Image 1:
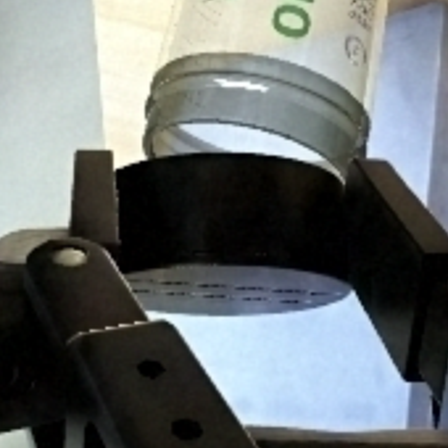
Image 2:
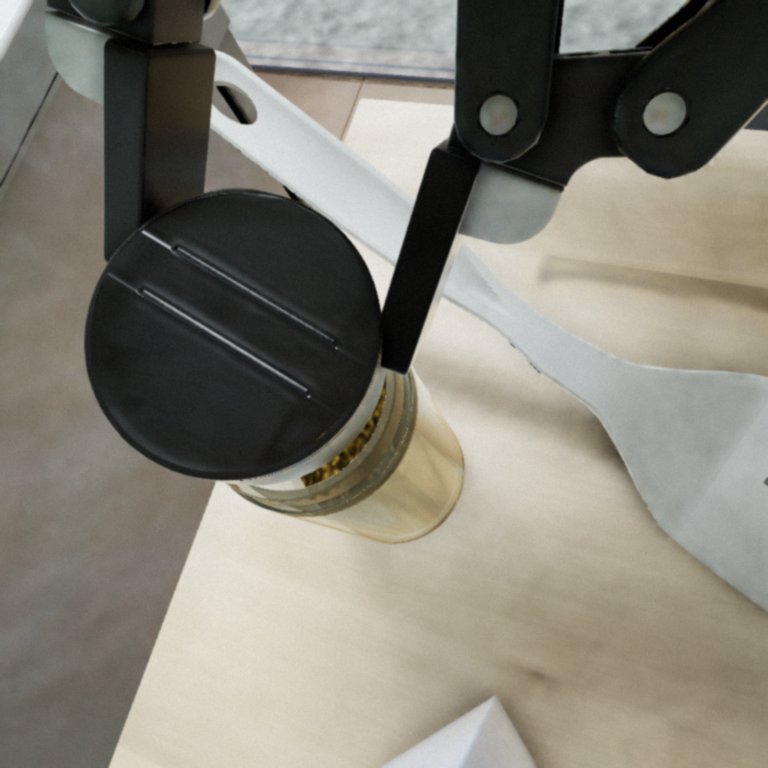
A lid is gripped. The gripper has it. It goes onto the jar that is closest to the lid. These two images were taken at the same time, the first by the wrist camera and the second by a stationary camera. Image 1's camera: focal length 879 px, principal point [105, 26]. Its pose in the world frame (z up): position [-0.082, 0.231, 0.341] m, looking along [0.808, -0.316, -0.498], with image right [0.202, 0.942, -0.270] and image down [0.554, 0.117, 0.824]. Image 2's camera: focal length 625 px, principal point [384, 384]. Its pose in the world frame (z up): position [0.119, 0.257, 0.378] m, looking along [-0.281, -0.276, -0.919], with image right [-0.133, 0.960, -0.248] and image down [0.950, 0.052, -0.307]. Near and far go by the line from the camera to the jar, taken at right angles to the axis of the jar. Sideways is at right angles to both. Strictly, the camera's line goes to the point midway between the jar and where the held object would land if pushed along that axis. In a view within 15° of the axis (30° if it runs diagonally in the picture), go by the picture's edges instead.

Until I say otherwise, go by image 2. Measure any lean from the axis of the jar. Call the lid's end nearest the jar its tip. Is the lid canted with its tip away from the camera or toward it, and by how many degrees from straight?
Tip away from the camera, 15°
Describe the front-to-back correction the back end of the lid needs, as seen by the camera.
Leaning away from the camera
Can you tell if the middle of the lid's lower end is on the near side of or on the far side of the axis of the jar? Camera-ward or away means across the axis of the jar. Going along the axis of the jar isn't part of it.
far side
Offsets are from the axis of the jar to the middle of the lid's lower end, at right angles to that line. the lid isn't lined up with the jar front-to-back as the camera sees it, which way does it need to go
forward, toward the camera
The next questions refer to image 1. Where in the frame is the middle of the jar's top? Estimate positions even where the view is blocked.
[244, 170]
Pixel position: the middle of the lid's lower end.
[216, 193]
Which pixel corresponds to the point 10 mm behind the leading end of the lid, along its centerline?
[218, 243]
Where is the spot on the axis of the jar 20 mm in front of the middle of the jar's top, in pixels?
[224, 263]
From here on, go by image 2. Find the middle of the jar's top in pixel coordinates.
[288, 389]
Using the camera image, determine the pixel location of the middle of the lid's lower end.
[259, 355]
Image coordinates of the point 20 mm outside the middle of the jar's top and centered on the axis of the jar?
[242, 354]
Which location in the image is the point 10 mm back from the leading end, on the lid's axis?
[245, 342]
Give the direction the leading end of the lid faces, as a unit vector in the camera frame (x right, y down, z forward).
[0.03, 0.18, 0.98]
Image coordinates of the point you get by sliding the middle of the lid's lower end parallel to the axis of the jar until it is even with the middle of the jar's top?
[275, 368]
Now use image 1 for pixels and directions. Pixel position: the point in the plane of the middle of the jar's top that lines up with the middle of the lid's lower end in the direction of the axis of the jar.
[224, 159]
